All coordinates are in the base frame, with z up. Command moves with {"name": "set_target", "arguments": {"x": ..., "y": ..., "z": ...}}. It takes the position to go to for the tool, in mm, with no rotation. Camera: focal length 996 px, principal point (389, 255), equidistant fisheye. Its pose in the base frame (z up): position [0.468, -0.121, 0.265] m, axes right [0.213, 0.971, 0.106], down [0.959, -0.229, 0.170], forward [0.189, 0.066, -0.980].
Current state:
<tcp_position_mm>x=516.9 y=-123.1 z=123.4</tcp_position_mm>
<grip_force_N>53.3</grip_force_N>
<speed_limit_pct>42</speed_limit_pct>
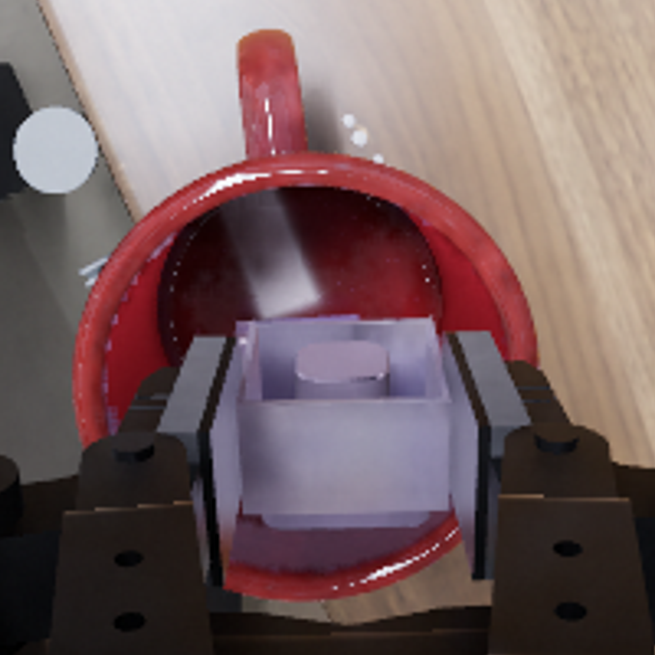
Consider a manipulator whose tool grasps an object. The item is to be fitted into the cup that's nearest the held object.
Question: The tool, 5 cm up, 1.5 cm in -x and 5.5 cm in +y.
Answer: {"name": "set_target", "arguments": {"x": 501.9, "y": -68.1, "z": 173.4}}
